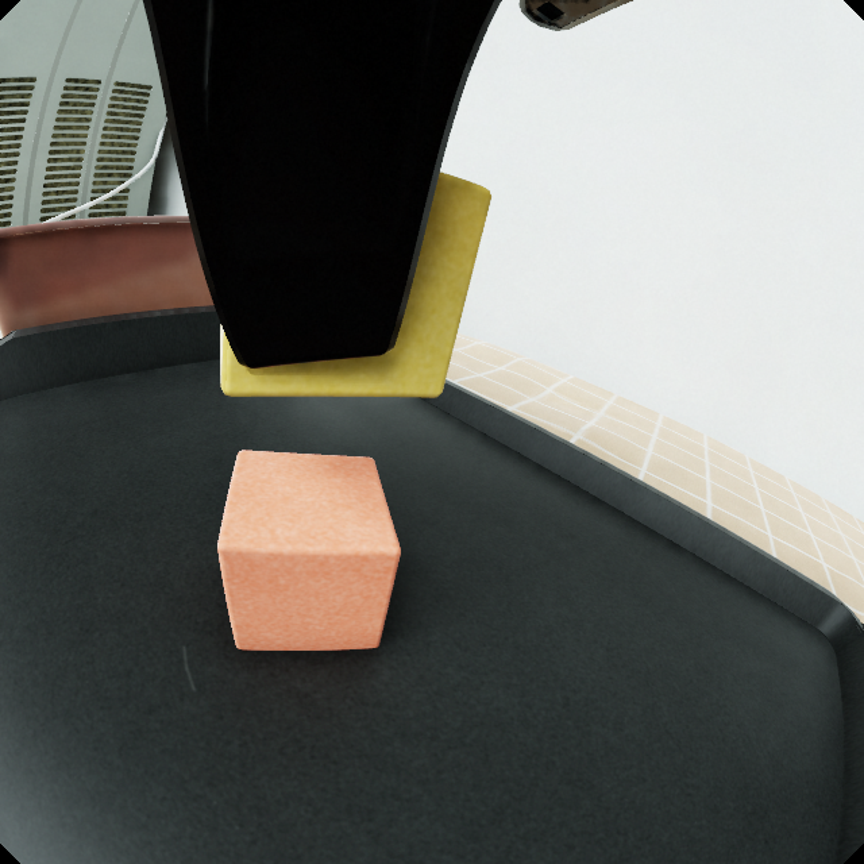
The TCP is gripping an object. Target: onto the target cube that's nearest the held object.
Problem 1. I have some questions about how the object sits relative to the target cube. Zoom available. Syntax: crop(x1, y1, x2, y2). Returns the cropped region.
crop(150, 230, 500, 580)
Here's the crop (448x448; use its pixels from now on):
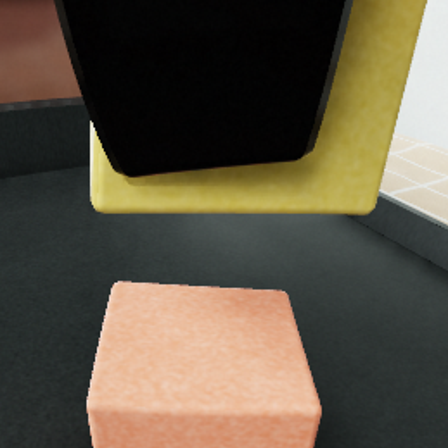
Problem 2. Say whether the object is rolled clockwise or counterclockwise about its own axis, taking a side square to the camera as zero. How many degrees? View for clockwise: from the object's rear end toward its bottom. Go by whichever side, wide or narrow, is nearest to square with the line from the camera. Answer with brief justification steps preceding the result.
Across its bottom, its midline runs from (90, 164) to (322, 172)
Square to the camera, that would run from (94, 154) to (330, 182)
So it's rolled about 15° counterclockwise
=> Counterclockwise, 15°
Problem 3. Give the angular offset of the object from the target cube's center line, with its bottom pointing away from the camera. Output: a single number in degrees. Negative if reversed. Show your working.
Bottom at (212, 167)
10 mm back along its center line: (222, 98)
If it were straight, that would be at (221, 97)
The difference has a component of 0.1 px away from the camera
At about 1.41 px/mm, that's 0.1 / 1.41 = 0.1 mm
Its rear end leans asin(0.1 / 10) = 1° that way, so its bottom points towards the camera
=> -1
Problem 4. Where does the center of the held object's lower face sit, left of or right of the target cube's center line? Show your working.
Bottom at (212, 167), target cube at (202, 336)
Gap along the axis ≈ 29.1 mm
Pushed straight on, it lands at (198, 334)
Its miss has a component of 3.7 px left
Scale that way ≈ 5.97 px/mm
Offset = 3.7 / 5.97 = 0.6 mm
=> Left
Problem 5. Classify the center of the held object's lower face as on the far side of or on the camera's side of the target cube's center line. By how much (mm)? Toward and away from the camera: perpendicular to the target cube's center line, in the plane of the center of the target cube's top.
Far side, 0.3 mm
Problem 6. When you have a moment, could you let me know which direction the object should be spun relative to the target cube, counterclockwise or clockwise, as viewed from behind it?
Clockwise
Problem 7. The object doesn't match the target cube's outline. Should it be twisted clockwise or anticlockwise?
clockwise
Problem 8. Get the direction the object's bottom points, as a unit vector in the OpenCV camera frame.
[-0.22, 0.88, 0.42]
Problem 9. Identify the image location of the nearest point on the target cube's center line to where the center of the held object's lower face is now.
(216, 168)
